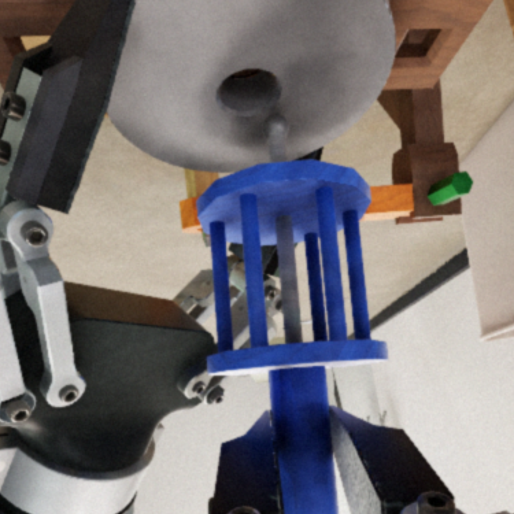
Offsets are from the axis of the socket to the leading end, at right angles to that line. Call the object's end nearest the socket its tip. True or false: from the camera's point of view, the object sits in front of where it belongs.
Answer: False
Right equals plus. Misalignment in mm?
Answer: 6 mm
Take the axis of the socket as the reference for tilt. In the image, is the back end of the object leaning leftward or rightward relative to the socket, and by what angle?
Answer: Leftward, 4.2°
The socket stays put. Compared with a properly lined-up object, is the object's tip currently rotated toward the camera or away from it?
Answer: The tip is rotated 3.6° toward the camera.
